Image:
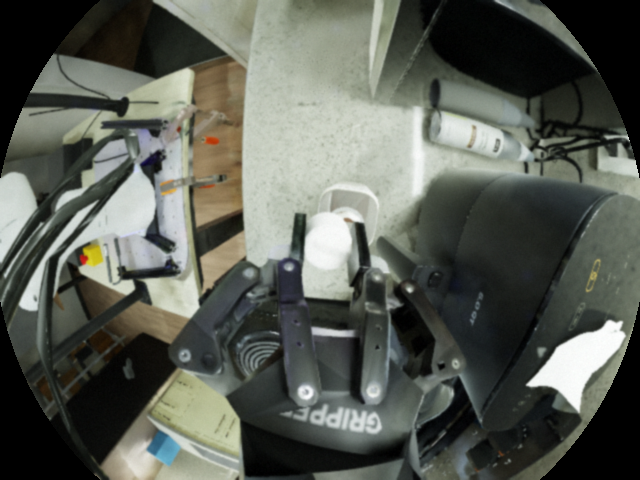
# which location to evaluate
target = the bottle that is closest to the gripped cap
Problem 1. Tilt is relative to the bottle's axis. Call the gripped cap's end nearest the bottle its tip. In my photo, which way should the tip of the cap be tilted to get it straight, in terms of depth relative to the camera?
Away from the camera
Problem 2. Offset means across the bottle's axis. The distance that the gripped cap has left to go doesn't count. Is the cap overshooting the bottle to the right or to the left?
left
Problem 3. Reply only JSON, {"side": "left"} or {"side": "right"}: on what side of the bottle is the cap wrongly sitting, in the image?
{"side": "left"}
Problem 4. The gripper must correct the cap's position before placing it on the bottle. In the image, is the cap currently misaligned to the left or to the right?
To the left
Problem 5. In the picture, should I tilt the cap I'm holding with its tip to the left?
No
